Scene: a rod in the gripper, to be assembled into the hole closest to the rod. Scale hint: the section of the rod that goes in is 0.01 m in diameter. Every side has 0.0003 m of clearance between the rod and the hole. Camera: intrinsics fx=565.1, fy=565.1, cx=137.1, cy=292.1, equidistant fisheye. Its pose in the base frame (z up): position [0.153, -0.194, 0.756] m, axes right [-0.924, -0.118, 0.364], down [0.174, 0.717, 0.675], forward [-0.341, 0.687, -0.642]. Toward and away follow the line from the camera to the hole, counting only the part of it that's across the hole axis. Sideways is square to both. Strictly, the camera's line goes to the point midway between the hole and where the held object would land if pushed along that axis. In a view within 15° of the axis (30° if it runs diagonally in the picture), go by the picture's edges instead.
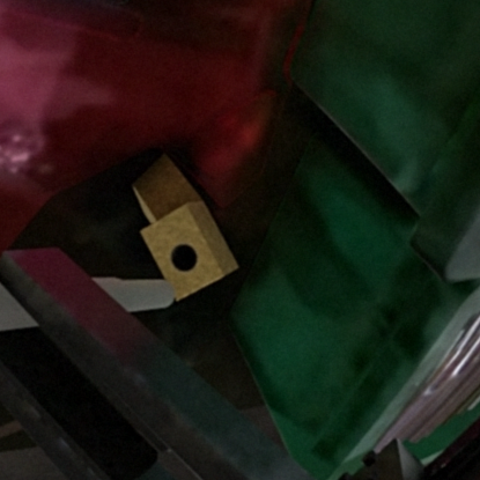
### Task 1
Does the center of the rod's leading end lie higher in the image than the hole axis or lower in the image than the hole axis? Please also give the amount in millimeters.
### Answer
9.4 mm lower
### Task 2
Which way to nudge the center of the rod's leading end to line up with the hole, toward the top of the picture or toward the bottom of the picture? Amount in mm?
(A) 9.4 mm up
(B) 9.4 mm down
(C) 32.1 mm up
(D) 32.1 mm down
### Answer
A
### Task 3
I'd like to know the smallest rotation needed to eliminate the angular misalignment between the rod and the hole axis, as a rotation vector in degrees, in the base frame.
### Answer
[-6, -4, 5]
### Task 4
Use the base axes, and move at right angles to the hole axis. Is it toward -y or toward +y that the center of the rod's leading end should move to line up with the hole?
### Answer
-y
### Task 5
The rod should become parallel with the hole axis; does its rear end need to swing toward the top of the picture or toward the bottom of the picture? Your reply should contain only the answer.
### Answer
down
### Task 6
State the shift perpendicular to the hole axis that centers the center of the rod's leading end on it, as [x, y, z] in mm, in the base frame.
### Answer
[0.3, -7.4, -6.2]
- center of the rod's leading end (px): (163, 293)
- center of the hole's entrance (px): (183, 257)
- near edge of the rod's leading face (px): (175, 288)
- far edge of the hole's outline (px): (172, 262)
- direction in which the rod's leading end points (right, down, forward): [0.44, -0.03, 0.90]
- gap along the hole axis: 25.9 mm
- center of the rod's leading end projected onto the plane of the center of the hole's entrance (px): (187, 281)
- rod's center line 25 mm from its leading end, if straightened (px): (133, 308)
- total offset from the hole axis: 9.7 mm
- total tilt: 9°
